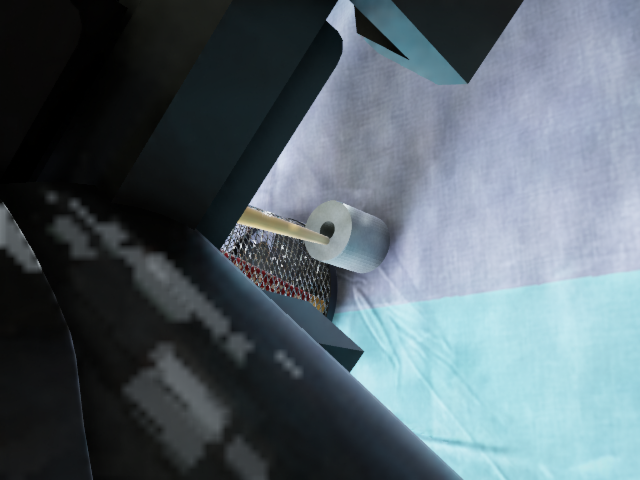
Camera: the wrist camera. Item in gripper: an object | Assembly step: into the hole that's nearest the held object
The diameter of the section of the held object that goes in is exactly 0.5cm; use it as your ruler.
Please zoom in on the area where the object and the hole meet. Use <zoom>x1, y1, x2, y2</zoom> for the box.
<zoom>260, 170, 360, 270</zoom>
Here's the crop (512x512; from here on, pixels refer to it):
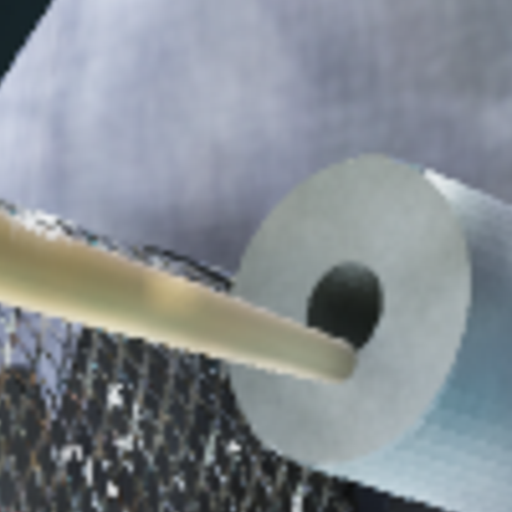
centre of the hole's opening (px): [344, 309]
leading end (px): [341, 363]
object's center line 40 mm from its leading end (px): [123, 295]
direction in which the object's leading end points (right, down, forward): [0.43, 0.13, 0.89]
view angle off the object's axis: 26°
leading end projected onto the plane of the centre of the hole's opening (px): [376, 375]
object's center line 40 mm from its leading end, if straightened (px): [21, 253]

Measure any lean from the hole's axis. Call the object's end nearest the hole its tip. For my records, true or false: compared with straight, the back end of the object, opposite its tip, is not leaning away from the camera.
True

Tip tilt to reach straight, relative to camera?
16° toward the camera.

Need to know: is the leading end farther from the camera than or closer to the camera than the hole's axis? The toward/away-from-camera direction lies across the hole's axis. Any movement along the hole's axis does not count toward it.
closer

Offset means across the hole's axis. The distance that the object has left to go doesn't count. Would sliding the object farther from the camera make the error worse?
No

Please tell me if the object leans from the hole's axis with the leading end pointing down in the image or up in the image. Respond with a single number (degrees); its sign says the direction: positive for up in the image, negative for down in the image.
1
